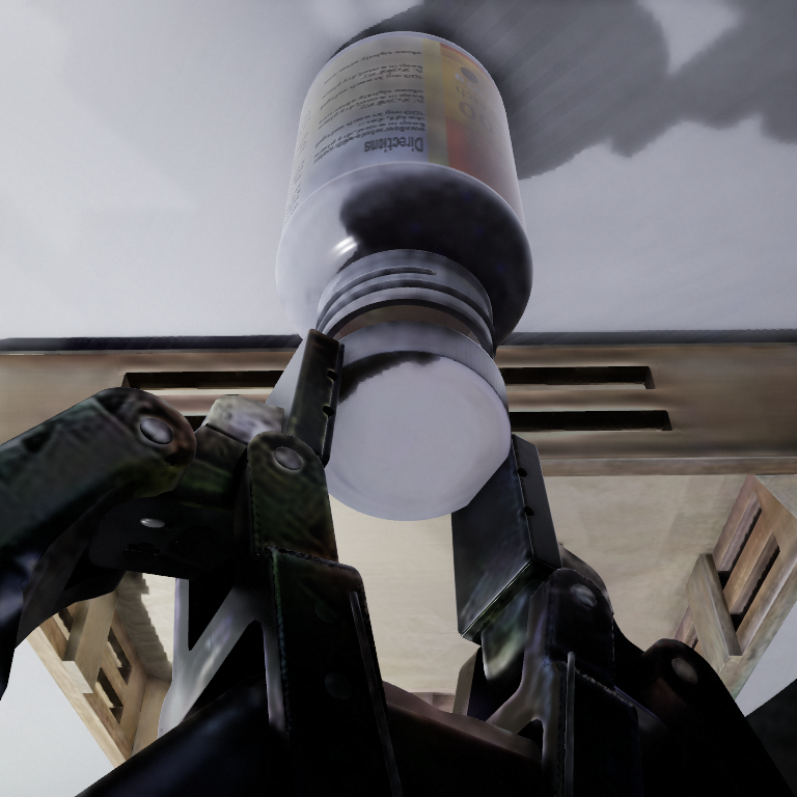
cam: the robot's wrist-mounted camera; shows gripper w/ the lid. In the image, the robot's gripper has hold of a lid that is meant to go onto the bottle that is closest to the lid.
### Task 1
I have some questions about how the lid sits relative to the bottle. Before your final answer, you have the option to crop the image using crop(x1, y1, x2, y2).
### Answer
crop(240, 240, 530, 530)
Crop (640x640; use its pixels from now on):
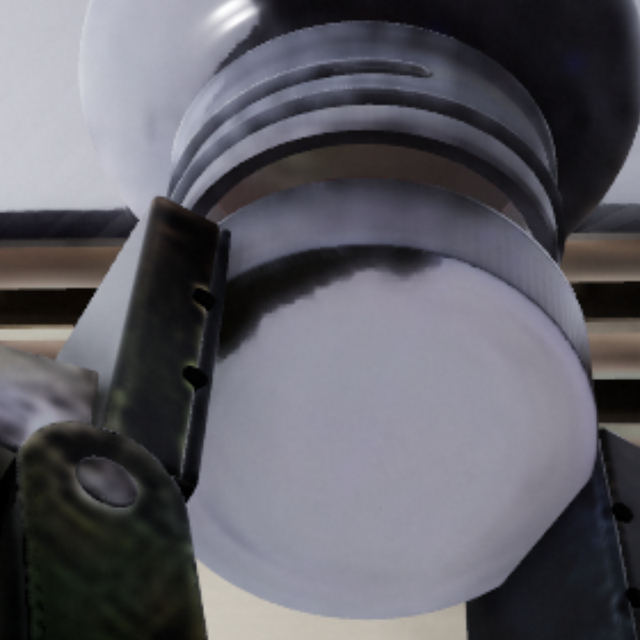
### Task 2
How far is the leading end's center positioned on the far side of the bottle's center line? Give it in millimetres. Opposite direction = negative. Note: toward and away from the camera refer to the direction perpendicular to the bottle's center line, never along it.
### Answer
+5.7
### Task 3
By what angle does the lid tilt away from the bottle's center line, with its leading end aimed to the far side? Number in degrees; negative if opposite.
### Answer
+13
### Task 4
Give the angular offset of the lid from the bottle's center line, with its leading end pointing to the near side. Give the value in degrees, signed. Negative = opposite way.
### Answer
-13
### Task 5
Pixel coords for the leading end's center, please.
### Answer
(366, 372)
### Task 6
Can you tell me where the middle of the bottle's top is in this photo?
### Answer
(364, 279)
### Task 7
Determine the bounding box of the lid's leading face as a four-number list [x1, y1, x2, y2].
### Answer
[144, 175, 589, 545]
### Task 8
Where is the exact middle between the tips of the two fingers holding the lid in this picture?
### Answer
(352, 403)
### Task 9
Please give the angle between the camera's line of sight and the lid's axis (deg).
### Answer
34°
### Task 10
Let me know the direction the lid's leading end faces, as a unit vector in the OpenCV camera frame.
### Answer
[0.01, -0.54, 0.84]
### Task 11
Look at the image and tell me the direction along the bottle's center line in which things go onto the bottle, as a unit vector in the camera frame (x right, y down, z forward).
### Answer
[0.00, -0.72, 0.69]
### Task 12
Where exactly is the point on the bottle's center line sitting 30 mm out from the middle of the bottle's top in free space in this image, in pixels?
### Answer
(366, 544)
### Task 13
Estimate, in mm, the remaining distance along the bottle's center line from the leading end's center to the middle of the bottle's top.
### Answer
6.1 mm
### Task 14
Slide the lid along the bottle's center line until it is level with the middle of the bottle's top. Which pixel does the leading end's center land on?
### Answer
(366, 324)
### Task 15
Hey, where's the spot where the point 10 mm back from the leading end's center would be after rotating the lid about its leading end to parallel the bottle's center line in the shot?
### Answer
(367, 457)
